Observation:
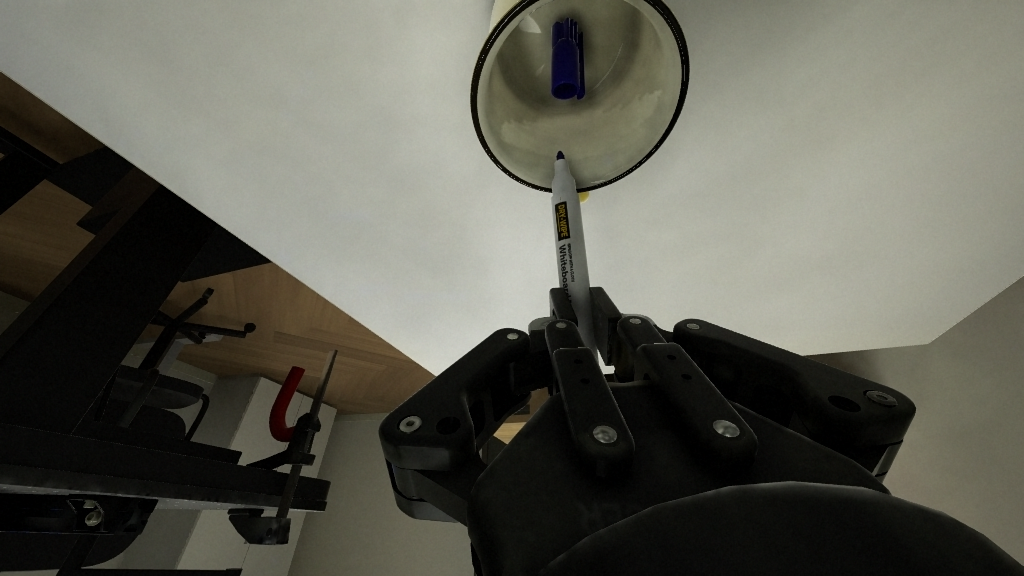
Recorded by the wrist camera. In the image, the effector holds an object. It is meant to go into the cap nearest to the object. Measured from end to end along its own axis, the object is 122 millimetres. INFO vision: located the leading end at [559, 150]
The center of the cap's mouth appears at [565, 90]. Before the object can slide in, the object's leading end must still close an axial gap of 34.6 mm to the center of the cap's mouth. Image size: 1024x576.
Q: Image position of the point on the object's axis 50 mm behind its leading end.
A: [569, 236]
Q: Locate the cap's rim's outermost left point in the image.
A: [553, 92]
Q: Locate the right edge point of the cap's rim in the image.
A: [577, 89]
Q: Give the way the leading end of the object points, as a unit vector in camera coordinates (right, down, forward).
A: [-0.06, -0.97, 0.24]
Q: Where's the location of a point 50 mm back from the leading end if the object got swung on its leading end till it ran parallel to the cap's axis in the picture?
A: [560, 240]
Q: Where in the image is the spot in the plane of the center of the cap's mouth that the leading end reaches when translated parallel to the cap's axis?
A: [559, 91]
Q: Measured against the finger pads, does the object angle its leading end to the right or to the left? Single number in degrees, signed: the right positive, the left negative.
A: -1
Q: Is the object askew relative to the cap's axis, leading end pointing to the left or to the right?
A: Left
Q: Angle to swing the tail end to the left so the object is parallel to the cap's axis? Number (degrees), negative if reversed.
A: 5
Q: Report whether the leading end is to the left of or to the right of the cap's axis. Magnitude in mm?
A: Left, 3 mm
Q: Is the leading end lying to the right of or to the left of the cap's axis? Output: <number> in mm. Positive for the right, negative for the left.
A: -3
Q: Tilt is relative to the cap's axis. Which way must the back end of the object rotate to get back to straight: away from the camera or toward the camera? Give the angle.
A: Away from the camera, 8°
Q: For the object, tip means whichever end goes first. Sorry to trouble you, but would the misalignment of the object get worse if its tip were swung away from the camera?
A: Yes
